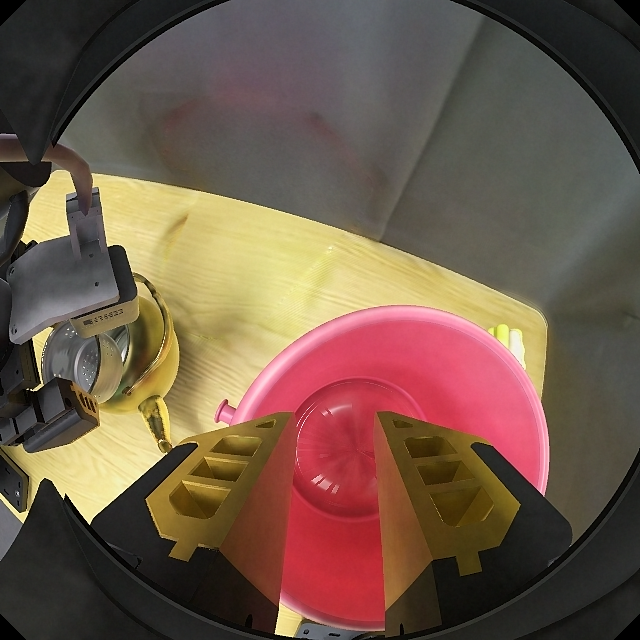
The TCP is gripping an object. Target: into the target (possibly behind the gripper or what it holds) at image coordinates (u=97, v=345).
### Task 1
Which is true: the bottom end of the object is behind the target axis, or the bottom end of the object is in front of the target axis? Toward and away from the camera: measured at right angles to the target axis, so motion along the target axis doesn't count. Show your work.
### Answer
Leading end at [97, 368], target at [97, 345]
Gap along the axis ≈ 7.5 mm
Pushed straight in, it lands at [102, 369]
Its miss has a component of 9.9 px toward the viewer
Scale that way ≈ 0.76 px/mm
Offset = 9.9 / 0.76 = 13.0 mm
=> In front
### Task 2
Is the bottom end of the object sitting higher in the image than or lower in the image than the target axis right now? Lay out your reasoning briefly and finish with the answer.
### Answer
Leading end at [97, 368], target at [97, 345]
Gap along the axis ≈ 7.5 mm
Pushed straight in, it lands at [102, 369]
Its miss has a component of 22.0 px toward the bottom of the picture
Scale that way ≈ 1.05 px/mm
Offset = 22.0 / 1.05 = 21.0 mm
=> Lower
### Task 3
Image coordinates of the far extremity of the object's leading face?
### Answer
[76, 361]
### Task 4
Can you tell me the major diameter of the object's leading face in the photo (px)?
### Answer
65 px
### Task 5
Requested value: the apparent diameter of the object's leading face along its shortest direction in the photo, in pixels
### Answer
47 px
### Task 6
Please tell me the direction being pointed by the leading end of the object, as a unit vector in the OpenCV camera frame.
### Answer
[-0.05, 0.28, 0.96]
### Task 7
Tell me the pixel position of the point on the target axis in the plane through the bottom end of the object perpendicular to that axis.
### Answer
[93, 343]
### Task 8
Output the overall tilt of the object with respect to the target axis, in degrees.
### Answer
1 degree
